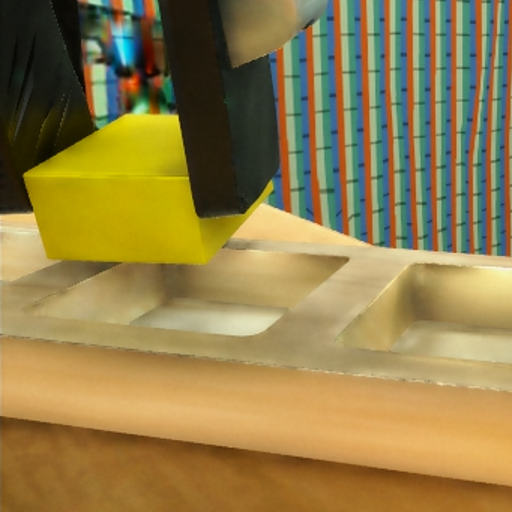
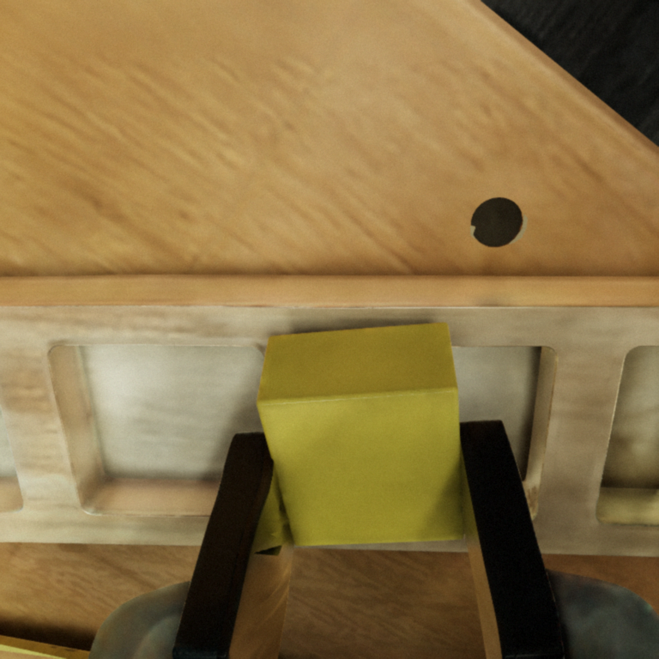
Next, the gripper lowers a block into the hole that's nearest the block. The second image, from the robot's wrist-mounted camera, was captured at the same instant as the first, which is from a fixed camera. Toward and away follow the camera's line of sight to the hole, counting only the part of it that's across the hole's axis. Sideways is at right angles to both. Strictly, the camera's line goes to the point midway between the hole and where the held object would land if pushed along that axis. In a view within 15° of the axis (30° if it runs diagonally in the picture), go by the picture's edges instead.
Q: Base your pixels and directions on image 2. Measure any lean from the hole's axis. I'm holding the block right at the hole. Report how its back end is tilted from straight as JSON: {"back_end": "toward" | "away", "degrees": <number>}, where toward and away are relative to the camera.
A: {"back_end": "away", "degrees": 10.6}

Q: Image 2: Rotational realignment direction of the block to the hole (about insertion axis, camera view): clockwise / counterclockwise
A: clockwise

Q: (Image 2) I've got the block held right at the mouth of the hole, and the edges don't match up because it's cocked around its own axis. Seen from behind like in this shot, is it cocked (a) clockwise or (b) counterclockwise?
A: b

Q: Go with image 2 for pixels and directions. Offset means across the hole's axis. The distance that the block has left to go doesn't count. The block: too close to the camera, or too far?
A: Too close

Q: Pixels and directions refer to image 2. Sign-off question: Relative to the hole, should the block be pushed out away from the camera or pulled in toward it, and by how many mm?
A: Out away from the camera, 12.3 mm

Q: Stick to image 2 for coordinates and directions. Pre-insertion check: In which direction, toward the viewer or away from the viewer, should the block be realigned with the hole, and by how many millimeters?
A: Away from the viewer, 12.3 mm

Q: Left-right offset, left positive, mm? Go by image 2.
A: 11.7 mm

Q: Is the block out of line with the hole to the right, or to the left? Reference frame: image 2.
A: left
